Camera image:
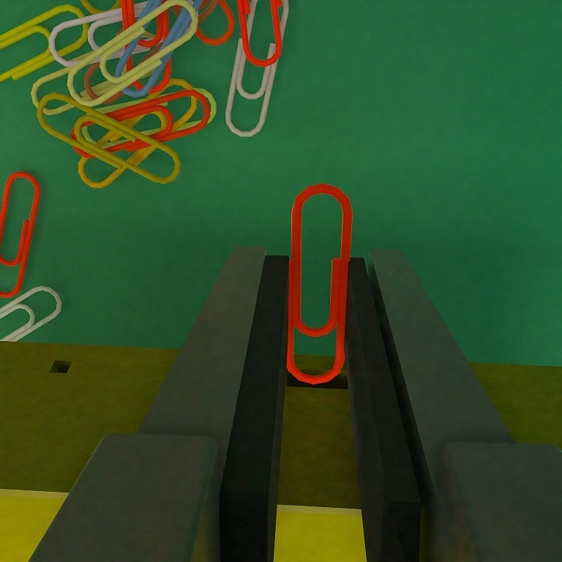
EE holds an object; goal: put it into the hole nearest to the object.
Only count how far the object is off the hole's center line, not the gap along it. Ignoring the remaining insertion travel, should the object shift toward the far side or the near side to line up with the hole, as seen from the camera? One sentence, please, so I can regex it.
It should shift toward the far side.
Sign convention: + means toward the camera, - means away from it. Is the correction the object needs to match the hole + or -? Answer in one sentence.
The correction is -.
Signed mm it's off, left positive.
1.0 mm
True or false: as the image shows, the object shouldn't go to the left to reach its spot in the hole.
True
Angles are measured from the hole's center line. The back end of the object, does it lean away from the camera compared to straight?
Yes
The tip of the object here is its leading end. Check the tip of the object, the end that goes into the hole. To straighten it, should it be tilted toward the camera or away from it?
Away from it
